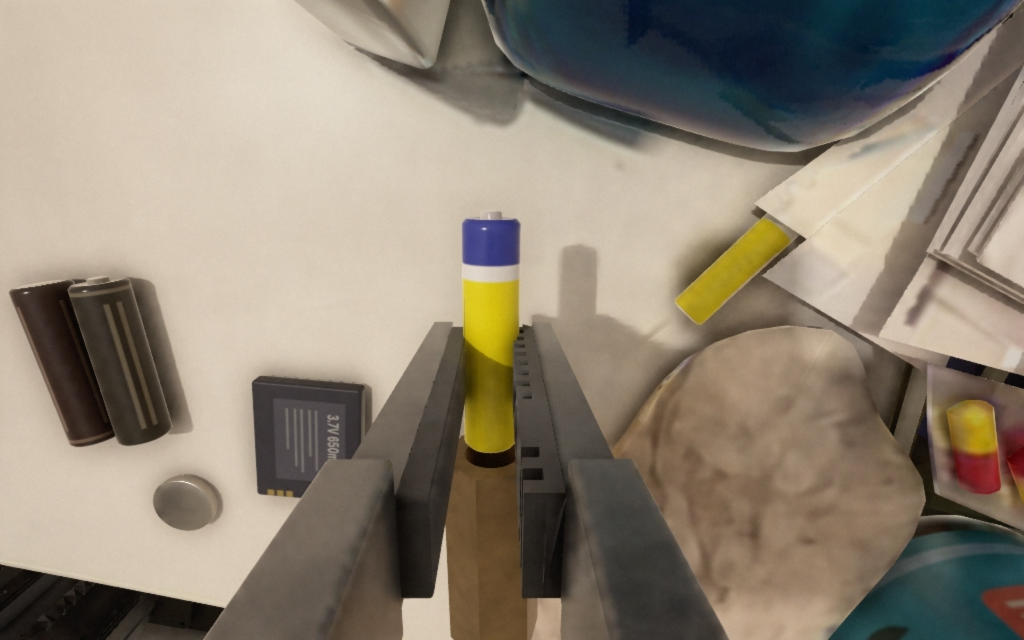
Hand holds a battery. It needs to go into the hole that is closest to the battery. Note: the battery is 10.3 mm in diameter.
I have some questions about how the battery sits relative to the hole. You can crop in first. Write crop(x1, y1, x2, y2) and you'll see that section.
crop(400, 200, 700, 500)
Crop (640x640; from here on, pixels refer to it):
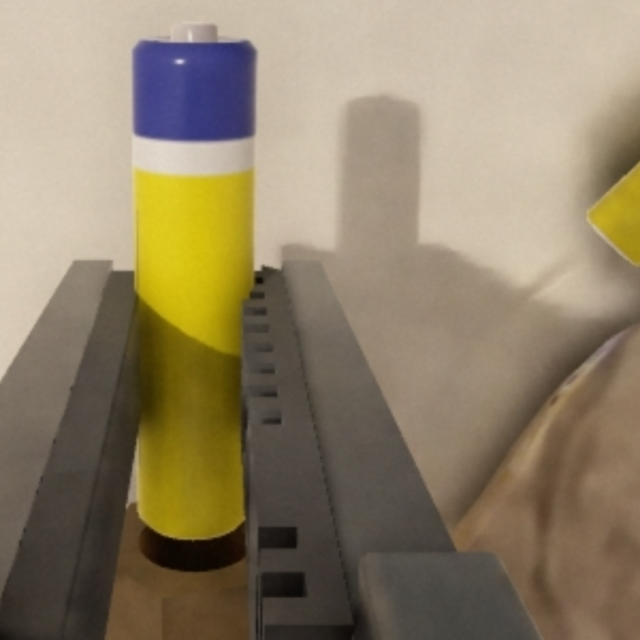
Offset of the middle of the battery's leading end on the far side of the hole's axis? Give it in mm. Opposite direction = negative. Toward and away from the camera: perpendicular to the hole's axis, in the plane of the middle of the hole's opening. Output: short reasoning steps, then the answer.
Leading end at (194, 517), hole at (196, 539)
Gap along the axis ≈ 3.5 mm
Pushed straight in, it lands at (194, 550)
Its miss has a component of 11.2 px nearer to the camera
Scale that way ≈ 5.74 px/mm
Offset = 11.2 / 5.74 = 2.0 mm
Answer: -2.0
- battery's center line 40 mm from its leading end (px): (194, 75)
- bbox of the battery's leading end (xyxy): [137, 490, 250, 546]
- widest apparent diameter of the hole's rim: 116 px
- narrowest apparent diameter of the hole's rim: 62 px
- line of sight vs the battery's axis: 61°
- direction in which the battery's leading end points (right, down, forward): [-0.01, 0.97, 0.26]
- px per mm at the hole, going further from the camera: 5.6
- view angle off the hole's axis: 59°
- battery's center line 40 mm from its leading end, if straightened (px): (186, 76)
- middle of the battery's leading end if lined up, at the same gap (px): (196, 506)
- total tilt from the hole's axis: 1°
